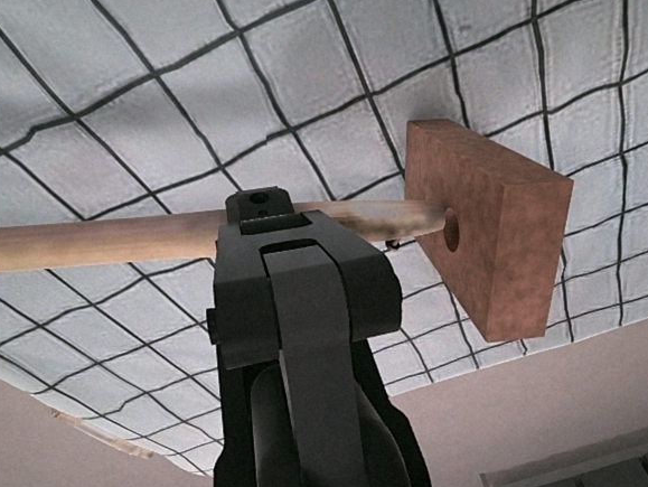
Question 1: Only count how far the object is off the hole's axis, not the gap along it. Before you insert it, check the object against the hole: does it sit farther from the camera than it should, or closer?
Farther

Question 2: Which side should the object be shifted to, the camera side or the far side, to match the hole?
The camera side, 4.6 mm.

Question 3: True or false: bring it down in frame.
True

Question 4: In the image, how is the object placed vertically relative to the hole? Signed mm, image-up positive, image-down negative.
+5.7 mm
